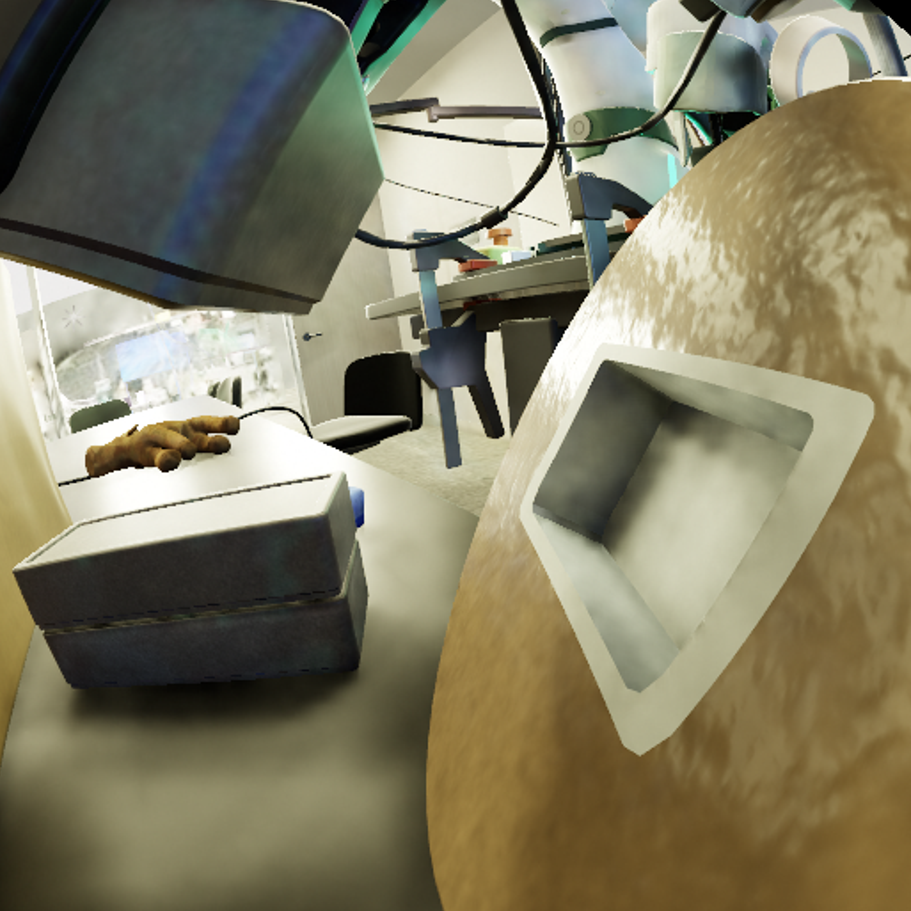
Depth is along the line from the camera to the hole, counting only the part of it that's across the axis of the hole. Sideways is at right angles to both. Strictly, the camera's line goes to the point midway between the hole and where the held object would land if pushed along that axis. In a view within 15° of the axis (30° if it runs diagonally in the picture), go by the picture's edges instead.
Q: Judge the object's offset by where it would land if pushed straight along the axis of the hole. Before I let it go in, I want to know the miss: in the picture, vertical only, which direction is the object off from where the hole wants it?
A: Up
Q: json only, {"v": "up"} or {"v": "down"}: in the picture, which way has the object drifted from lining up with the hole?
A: {"v": "up"}
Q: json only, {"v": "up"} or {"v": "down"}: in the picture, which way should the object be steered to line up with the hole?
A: {"v": "down"}
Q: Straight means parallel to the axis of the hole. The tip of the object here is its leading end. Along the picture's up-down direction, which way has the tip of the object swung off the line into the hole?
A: Downward
